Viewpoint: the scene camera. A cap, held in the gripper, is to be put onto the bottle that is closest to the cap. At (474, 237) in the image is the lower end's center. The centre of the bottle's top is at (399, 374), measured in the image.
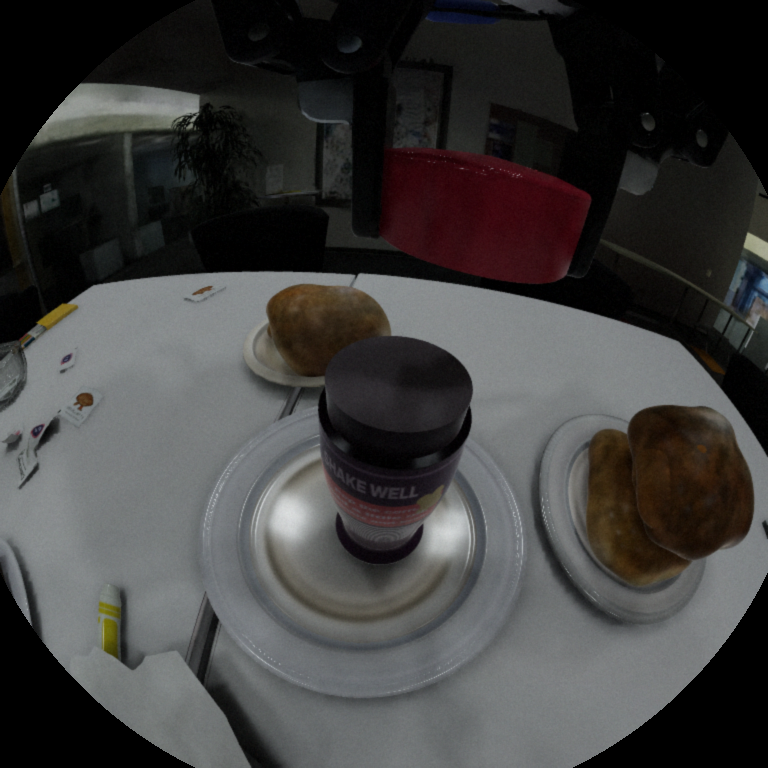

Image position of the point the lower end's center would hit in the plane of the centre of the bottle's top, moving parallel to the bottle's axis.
(449, 357)
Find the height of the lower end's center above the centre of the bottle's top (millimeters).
38.3
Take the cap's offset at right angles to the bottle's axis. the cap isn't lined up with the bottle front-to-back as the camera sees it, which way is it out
back, away from the camera
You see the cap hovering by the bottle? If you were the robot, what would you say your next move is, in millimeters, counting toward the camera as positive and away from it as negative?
+13.2 mm
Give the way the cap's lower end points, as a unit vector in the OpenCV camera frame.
[-0.04, 0.67, 0.74]
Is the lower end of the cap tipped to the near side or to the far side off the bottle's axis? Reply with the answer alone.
far side
